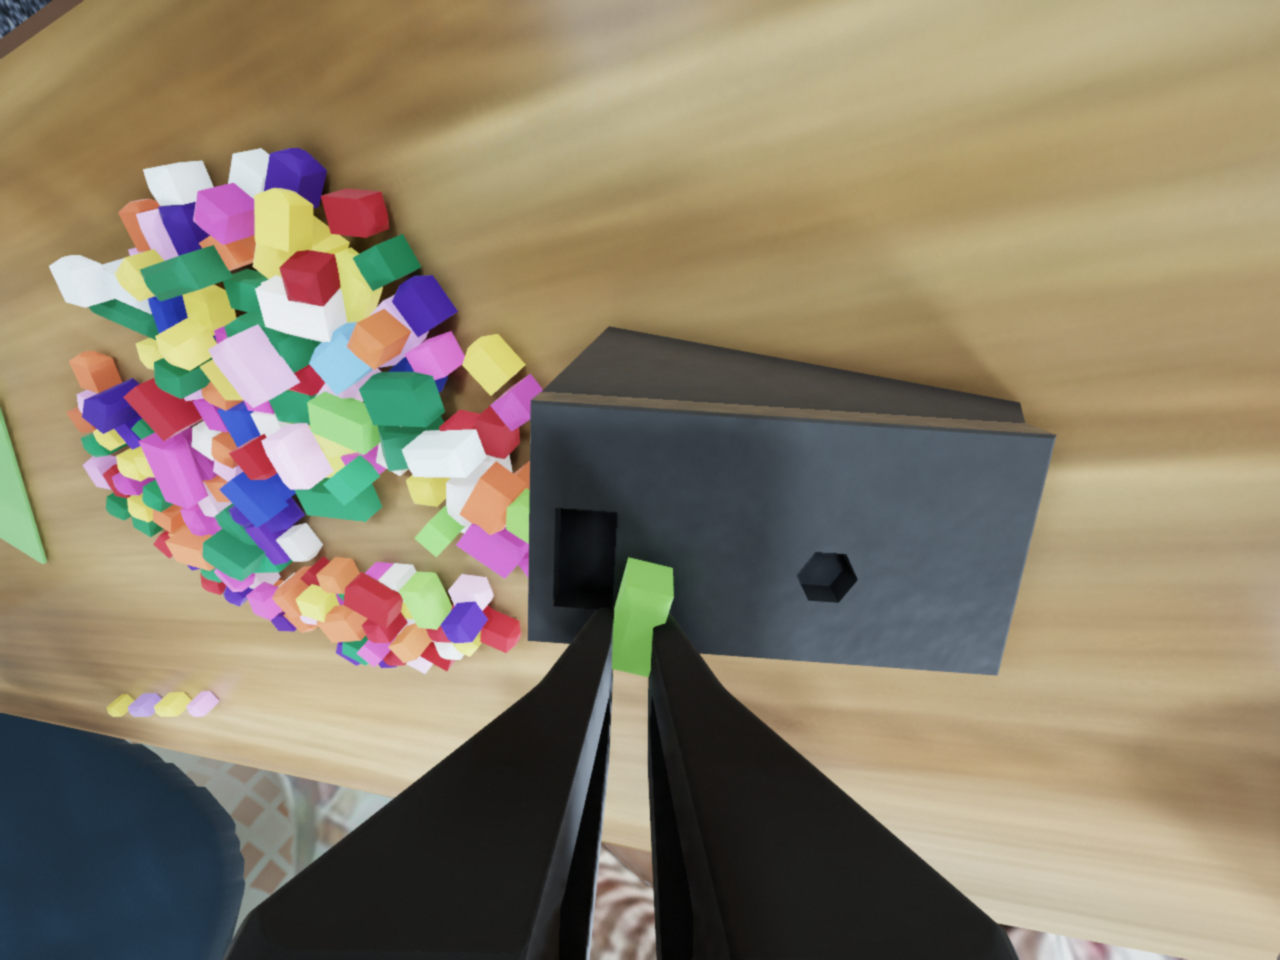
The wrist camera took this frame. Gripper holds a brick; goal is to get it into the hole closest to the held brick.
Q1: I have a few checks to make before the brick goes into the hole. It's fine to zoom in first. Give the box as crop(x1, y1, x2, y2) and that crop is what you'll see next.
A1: crop(420, 440, 730, 750)
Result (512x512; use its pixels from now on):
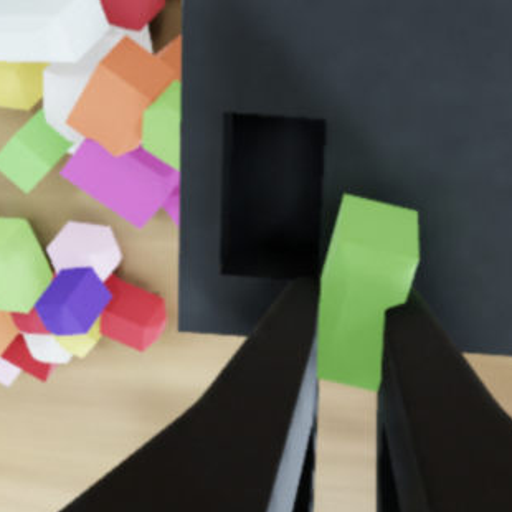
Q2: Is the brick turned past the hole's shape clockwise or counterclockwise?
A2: clockwise
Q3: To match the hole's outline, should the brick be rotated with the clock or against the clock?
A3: against
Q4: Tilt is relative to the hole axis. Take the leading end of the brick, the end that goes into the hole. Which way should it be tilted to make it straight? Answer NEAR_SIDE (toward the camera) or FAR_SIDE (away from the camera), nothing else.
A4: FAR_SIDE
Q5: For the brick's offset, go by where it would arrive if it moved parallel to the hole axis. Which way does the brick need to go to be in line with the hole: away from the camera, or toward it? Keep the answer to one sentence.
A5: It needs to go toward the camera.
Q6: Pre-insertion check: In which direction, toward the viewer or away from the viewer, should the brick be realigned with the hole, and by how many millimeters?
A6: Toward the viewer, 5 mm
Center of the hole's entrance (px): (271, 198)
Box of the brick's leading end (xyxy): [309, 193, 417, 336]
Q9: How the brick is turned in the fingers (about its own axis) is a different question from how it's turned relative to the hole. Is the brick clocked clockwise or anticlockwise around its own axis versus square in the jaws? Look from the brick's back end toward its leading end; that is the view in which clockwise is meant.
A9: Clockwise
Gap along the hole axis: 3 mm
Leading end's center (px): (362, 266)
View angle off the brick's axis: 32°
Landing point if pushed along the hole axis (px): (363, 255)
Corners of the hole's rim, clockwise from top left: (223, 112), (325, 119), (317, 281), (219, 274)
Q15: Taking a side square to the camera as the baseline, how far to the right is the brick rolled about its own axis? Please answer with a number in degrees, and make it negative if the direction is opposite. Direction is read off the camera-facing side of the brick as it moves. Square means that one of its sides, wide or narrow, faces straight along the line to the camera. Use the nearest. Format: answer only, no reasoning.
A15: 11
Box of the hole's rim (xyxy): [219, 112, 325, 281]
